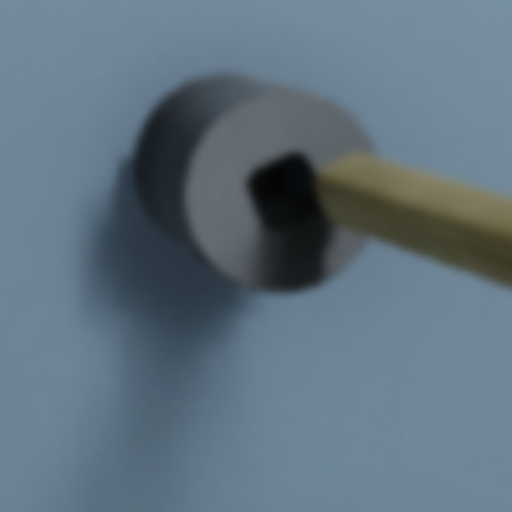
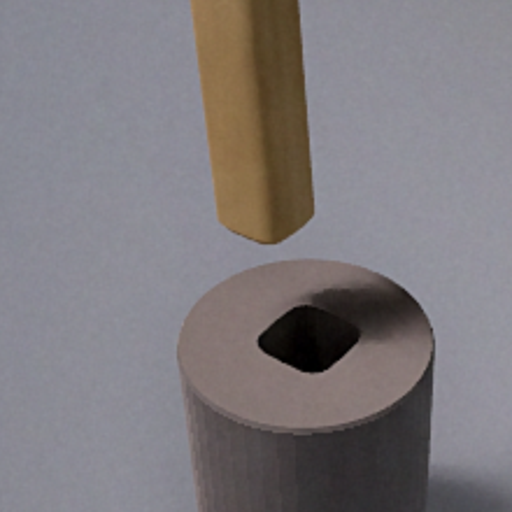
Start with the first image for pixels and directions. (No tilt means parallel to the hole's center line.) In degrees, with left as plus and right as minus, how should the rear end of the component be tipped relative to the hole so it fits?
+5°

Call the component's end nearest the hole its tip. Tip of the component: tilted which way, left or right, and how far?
5° to the left

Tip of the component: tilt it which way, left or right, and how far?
5° to the right

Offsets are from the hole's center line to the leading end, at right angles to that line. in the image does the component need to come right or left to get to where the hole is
left

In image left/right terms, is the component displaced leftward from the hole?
No

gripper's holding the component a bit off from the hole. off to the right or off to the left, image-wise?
to the right

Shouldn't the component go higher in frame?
No

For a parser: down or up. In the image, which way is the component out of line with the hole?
up
